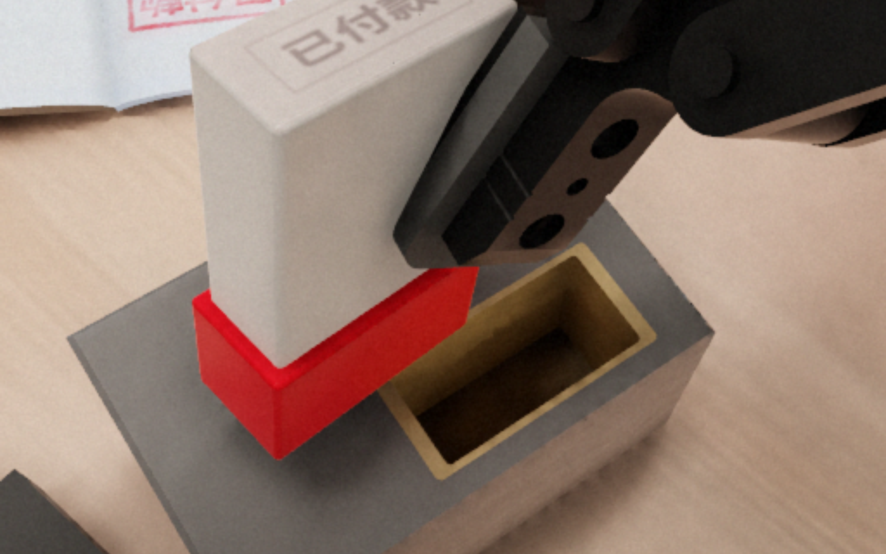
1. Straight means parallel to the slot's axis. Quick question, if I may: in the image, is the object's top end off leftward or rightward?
It is off 8° rightward.

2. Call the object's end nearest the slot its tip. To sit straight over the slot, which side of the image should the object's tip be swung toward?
Right

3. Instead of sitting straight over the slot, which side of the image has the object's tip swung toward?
Left

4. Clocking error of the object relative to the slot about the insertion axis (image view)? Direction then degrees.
CCW 9 deg

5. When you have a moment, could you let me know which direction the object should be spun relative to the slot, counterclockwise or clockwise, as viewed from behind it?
Clockwise

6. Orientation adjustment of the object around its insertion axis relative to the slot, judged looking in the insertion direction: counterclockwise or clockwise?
clockwise

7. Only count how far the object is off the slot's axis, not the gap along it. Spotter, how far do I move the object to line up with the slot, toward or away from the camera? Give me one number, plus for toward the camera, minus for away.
-1.1 mm

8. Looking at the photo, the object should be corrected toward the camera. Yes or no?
No

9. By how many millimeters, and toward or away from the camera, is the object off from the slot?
1.1 mm toward the camera.

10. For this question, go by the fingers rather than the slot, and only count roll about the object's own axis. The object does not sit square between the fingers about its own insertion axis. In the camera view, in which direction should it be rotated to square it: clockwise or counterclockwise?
Clockwise

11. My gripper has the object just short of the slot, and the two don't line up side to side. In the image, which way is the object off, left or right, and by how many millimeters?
Left, 27.9 mm

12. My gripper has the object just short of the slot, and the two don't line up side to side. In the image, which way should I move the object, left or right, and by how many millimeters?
Right, 27.9 mm

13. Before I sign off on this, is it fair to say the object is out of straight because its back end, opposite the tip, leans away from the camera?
Yes

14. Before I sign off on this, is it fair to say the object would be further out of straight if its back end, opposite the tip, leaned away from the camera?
Yes
